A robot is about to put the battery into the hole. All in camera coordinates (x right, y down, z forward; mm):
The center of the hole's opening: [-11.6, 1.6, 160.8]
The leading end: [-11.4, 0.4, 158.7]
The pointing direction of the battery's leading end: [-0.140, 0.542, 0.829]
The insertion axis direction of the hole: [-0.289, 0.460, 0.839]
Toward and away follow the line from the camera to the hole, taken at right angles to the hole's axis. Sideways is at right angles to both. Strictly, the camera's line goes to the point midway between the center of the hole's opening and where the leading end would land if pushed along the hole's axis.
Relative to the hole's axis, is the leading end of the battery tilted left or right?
Right

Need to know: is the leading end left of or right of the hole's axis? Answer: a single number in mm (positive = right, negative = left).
-1

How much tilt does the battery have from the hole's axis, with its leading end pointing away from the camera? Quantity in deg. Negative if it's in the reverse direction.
-1.0
